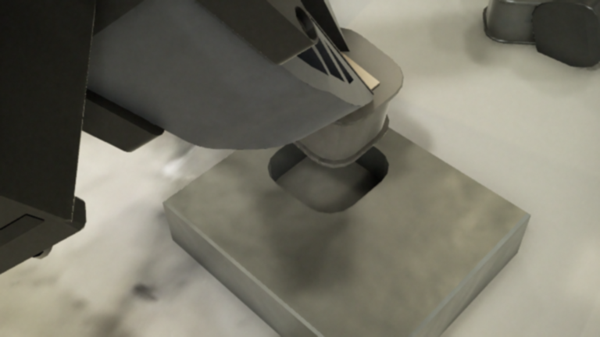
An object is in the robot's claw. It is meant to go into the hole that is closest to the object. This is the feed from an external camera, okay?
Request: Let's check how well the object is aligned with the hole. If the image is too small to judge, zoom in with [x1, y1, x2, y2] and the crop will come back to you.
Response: [180, 20, 450, 290]
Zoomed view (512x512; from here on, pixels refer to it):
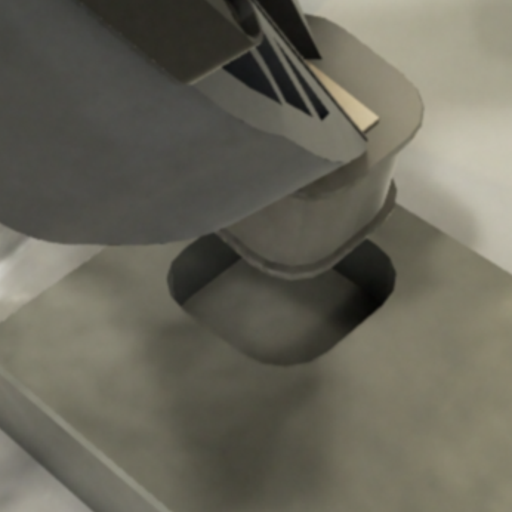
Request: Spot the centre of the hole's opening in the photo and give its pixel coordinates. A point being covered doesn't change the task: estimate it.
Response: (281, 276)
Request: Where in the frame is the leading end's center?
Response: (287, 189)
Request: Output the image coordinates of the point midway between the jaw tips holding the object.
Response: (306, 124)
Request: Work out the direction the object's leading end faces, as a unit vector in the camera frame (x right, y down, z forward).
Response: [-0.09, 0.53, 0.84]
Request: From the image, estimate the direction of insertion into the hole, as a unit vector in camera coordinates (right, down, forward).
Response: [0.03, 0.67, 0.74]
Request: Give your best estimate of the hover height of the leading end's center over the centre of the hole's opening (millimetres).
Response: 25
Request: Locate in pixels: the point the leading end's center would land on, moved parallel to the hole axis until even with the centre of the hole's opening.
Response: (286, 301)
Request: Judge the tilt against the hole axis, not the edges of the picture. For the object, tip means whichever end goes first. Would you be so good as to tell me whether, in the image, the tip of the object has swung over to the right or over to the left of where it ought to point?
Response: It has swung 7° over to the left.
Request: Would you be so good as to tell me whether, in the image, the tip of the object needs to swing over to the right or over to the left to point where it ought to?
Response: It needs to swing 7° over to the right.
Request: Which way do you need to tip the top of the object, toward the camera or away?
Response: away
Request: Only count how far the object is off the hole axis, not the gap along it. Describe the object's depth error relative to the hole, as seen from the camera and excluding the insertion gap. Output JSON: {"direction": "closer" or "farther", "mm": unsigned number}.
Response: {"direction": "closer", "mm": 5}
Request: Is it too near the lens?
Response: Yes
